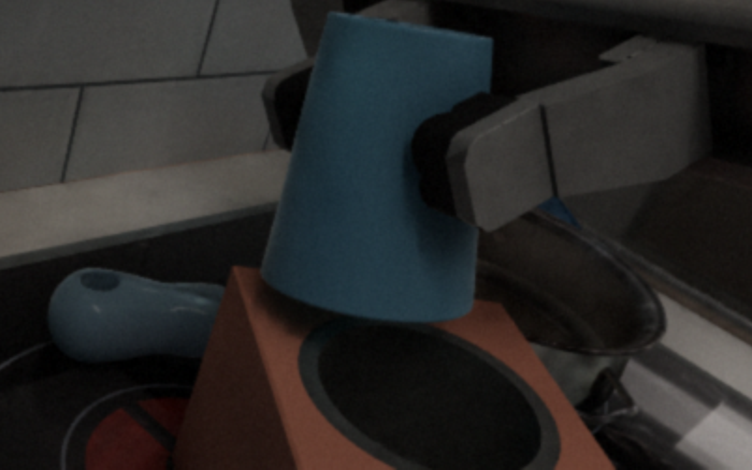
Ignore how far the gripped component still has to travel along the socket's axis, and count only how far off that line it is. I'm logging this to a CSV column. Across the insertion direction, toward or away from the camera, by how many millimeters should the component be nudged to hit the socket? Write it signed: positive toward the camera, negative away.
15.5
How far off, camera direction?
15.5 mm too far from the camera.
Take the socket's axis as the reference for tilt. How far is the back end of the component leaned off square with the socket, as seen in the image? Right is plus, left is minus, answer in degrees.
-11.3°
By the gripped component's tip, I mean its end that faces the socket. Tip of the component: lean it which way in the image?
Left
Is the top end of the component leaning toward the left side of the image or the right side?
Left side
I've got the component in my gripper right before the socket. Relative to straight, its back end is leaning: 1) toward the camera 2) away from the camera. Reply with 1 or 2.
2
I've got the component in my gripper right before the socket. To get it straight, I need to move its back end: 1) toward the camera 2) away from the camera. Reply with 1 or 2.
1
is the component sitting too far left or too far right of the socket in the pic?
too far left
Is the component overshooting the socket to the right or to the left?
left
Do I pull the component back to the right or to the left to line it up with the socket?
right
